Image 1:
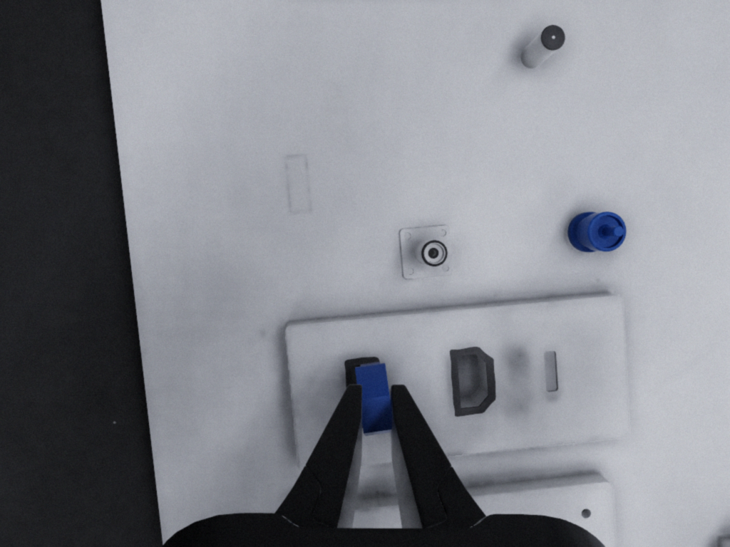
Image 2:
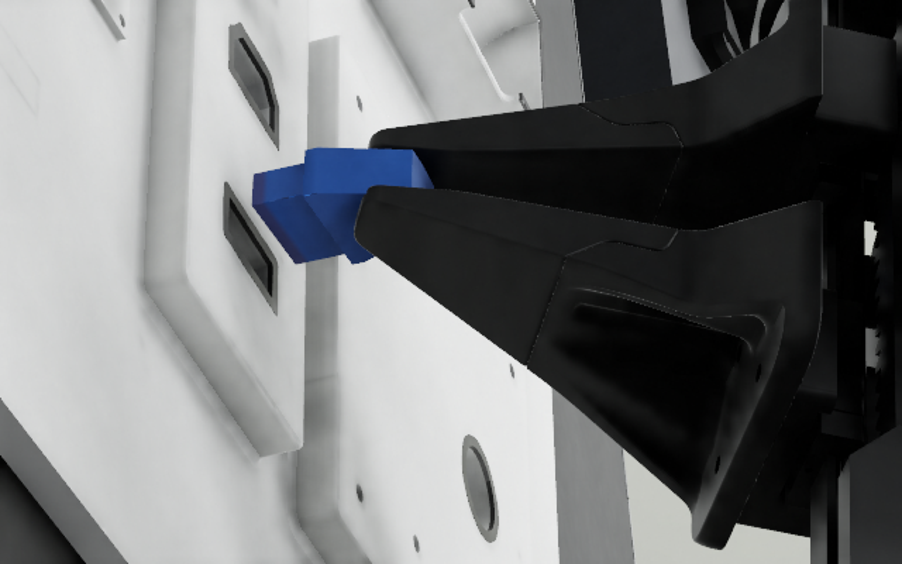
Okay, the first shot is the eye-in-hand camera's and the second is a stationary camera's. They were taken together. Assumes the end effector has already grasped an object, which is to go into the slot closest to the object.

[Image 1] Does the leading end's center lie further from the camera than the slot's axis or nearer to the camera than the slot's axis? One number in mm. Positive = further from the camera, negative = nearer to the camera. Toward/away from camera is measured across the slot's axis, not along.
-1
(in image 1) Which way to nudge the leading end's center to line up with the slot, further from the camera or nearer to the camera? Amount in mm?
further, 1 mm
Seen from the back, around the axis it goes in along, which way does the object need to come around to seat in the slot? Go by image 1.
Clockwise
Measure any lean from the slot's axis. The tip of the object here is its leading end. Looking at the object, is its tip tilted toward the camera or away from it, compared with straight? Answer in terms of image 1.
away
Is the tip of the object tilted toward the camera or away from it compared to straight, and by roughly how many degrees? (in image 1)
Away from the camera, 2°
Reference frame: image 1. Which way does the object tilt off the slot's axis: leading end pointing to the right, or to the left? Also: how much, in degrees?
right, 3°
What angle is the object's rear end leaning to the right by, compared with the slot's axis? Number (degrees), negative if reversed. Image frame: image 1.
-3
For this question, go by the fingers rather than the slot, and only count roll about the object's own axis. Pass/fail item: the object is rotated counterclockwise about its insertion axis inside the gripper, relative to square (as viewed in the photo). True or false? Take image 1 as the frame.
True
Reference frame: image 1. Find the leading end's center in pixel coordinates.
(374, 390)
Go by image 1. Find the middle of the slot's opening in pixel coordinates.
(364, 392)
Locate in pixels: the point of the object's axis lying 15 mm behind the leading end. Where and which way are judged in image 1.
(375, 402)
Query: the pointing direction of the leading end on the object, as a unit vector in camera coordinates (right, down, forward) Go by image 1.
[0.00, -0.04, 1.00]
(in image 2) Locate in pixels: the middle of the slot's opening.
(250, 247)
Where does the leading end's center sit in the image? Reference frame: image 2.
(274, 219)
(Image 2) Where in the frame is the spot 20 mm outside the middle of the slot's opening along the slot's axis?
(363, 220)
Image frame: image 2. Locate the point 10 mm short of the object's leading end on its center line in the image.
(330, 207)
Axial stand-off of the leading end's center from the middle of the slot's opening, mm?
5 mm
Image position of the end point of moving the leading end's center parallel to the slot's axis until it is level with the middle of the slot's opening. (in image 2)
(246, 226)
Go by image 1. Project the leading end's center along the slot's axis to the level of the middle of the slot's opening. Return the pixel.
(373, 386)
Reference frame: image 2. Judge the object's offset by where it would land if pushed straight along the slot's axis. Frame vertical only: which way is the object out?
Toward the top
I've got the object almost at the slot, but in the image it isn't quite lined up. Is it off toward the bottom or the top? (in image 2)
top
